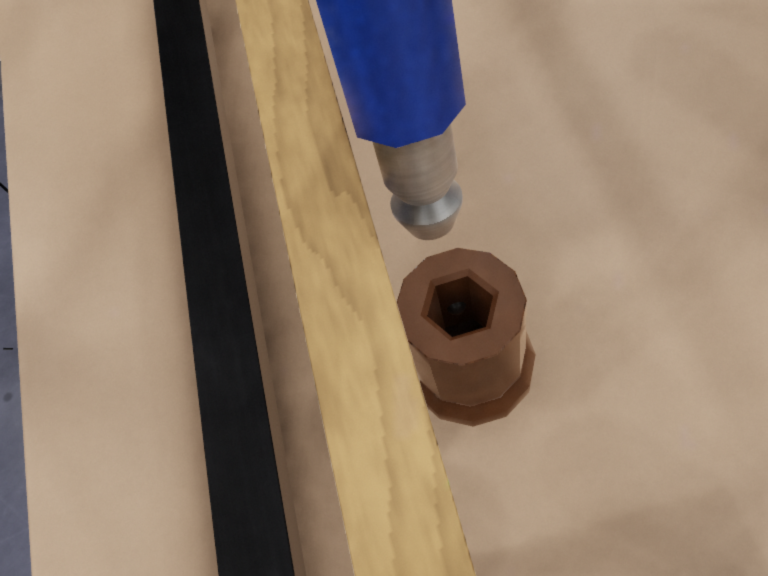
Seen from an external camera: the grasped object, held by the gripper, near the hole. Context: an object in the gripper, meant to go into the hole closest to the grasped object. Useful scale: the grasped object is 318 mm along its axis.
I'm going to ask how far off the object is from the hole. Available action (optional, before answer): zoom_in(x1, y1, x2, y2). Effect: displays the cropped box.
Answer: zoom_in(280, 50, 670, 440)
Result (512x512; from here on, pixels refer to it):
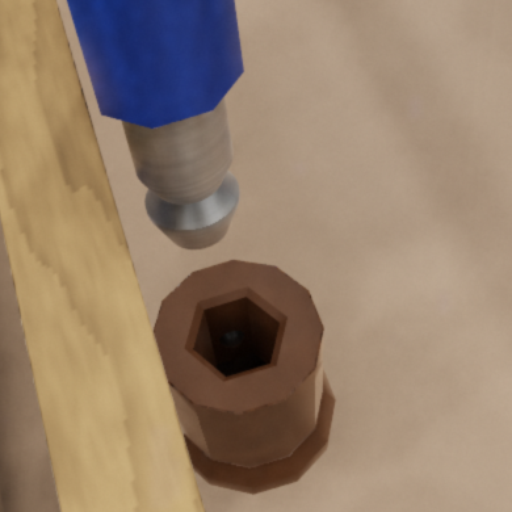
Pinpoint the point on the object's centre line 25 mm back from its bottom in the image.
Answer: [164, 70]
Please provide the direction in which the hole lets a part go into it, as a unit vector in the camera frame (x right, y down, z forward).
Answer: [0.13, 0.47, 0.87]
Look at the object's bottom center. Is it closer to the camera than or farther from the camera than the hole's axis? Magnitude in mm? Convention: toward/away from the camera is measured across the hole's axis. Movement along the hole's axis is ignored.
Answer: closer, 2.2 mm
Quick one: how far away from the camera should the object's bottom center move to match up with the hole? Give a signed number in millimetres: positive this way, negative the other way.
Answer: 2.2
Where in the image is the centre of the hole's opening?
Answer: [232, 333]
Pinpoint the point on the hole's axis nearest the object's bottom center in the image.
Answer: [224, 210]
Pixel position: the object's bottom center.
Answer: [198, 227]
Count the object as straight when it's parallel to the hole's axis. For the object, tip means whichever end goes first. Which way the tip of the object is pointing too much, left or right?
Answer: It points too much to the right.
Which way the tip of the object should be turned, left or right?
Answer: It should be turned to the left.
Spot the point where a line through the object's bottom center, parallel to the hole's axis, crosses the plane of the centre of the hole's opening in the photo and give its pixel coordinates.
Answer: [212, 346]
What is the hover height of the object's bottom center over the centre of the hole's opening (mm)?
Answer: 36.0 mm
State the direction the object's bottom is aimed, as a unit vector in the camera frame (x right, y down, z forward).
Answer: [0.20, 0.61, 0.77]
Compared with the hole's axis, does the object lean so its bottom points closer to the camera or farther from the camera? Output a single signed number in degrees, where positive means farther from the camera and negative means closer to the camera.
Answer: -10
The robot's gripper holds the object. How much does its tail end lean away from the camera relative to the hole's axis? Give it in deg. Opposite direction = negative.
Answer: 10
